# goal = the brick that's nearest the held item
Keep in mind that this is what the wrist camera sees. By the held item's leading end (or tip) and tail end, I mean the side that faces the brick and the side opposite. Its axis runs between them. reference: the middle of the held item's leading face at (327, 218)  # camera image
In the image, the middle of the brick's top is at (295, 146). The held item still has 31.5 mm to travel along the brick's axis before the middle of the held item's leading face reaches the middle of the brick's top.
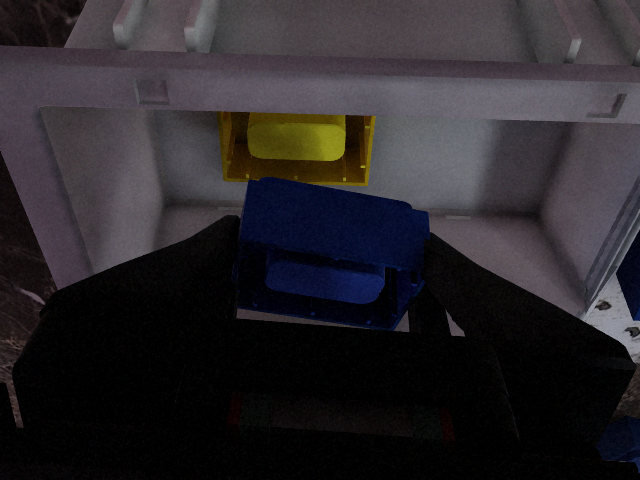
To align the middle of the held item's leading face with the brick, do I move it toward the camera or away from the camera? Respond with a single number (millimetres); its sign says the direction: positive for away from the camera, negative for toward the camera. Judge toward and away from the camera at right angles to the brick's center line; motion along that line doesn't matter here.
0.6
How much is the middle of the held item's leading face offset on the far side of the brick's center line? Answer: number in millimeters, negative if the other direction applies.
-0.6
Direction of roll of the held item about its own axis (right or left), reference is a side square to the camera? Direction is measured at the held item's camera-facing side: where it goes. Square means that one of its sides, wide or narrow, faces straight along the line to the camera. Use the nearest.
right
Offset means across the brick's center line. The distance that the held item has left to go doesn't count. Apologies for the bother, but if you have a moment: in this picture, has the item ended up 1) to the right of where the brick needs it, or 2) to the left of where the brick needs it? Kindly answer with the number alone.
1
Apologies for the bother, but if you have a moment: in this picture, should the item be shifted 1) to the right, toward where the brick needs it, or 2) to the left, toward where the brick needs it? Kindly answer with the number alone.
2
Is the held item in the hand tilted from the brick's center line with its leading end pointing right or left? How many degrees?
right, 1 deg
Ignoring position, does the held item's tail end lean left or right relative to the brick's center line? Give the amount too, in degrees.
left, 1 deg
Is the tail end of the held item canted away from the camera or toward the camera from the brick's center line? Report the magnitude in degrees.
away, 5 deg
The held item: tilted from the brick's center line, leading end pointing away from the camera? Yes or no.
no
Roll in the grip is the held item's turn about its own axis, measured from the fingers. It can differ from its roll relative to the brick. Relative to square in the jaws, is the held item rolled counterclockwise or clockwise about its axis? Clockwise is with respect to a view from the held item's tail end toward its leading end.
clockwise
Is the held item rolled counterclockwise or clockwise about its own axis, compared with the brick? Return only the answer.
clockwise
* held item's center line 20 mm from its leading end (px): (324, 278)
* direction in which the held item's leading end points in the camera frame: [0.04, -0.80, 0.60]
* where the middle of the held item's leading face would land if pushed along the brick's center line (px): (328, 146)
